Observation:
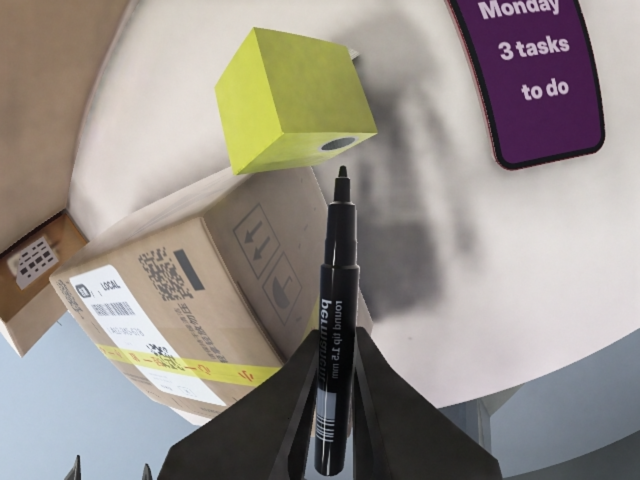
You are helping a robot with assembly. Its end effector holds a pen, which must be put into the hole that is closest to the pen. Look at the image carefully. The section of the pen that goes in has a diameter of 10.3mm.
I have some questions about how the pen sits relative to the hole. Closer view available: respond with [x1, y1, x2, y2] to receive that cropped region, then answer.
[300, 110, 460, 270]
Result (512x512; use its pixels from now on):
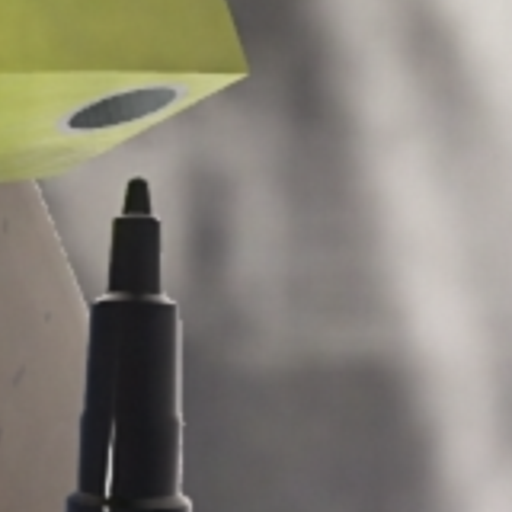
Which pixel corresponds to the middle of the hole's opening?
(122, 109)
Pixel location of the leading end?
(138, 173)
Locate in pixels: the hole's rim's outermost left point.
(68, 125)
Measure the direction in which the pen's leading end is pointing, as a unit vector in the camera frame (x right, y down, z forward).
[0.03, -1.00, -0.05]
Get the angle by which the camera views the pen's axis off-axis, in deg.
78.1
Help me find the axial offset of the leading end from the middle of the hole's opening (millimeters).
6.7
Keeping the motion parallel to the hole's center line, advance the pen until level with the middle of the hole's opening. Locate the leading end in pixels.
(121, 118)
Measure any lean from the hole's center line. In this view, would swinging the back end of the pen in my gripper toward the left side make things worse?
Yes
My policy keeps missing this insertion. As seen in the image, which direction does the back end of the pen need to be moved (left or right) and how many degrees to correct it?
Right, 17.5 degrees
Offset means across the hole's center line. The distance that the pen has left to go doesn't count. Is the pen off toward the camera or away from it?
away
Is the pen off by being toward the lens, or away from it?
Away from the lens, 4.0 mm.
